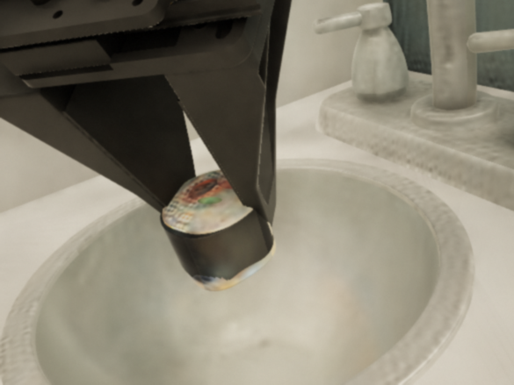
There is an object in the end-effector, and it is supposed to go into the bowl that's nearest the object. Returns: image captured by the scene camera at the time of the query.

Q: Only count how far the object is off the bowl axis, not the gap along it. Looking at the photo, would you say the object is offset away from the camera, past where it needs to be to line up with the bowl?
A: No

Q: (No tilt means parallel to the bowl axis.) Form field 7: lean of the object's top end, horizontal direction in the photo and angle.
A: Left, 4°

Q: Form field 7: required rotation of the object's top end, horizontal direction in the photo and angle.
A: Right, 4°

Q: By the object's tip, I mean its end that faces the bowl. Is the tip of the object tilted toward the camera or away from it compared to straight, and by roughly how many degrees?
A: Away from the camera, 6°

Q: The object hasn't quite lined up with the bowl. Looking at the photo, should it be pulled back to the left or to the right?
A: It should be pulled back to the right.

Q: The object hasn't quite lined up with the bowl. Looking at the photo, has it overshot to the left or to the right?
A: It has overshot to the left.

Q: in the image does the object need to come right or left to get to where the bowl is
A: right
